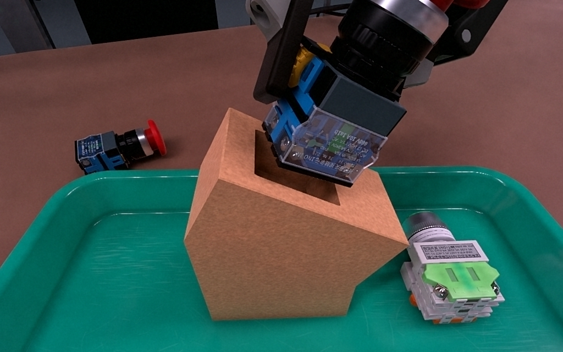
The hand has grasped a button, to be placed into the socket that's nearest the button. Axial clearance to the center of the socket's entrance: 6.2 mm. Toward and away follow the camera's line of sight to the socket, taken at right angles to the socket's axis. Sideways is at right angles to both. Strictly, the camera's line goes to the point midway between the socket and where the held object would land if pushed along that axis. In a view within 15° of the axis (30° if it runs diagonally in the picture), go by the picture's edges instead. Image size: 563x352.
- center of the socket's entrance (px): (296, 166)
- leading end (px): (304, 156)
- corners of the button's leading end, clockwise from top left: (261, 125), (325, 148), (350, 188), (277, 167)
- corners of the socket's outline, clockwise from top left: (255, 128), (328, 160), (340, 206), (254, 174)
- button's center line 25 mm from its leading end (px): (339, 104)
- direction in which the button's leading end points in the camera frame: [-0.47, 0.74, 0.47]
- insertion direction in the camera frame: [-0.48, 0.67, 0.56]
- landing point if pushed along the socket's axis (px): (297, 166)
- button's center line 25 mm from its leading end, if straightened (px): (340, 107)

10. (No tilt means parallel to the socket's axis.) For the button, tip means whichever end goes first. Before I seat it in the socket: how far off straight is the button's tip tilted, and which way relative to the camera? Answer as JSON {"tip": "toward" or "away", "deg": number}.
{"tip": "toward", "deg": 6}

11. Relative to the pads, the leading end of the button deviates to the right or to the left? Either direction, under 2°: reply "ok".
left

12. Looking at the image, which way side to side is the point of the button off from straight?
Right

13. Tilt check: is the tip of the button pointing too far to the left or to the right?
right

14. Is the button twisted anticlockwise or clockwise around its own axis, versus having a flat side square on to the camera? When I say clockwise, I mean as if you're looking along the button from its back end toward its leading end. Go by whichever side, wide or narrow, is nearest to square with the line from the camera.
anticlockwise

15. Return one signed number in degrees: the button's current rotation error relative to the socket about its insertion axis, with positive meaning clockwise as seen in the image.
-10

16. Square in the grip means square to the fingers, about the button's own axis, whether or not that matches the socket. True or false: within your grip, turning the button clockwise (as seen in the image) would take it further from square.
False

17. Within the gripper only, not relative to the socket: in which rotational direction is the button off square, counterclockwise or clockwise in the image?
Counterclockwise
